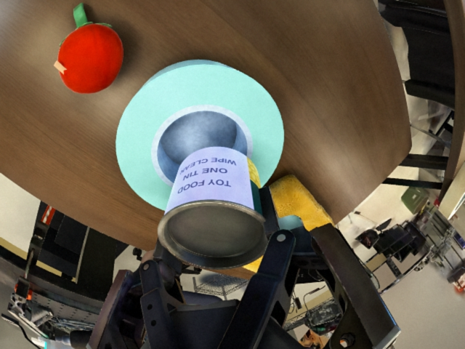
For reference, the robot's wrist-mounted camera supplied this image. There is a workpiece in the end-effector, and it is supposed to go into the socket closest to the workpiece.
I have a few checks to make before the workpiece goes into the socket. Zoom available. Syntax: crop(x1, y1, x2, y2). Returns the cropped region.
crop(110, 30, 320, 240)
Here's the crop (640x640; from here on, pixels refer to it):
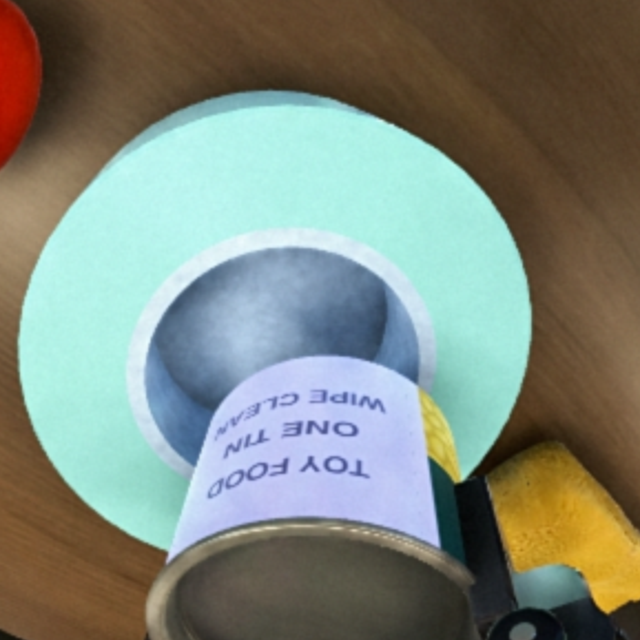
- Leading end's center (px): (329, 466)
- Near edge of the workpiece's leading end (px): (303, 356)
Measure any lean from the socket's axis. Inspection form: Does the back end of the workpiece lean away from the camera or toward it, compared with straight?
The back end leans 3° toward the camera.
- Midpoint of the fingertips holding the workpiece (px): (332, 541)
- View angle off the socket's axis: 31 degrees
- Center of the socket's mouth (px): (285, 381)
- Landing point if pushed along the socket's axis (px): (324, 447)
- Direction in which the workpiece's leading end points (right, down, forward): [-0.02, -0.58, 0.81]
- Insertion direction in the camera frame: [-0.24, -0.58, 0.78]
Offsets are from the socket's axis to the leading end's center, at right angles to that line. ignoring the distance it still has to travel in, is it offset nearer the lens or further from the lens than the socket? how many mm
further from the lens, 23 mm
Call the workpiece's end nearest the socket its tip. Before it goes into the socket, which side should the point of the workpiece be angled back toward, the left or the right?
It should be angled back toward the left.
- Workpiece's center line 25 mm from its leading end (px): (325, 535)
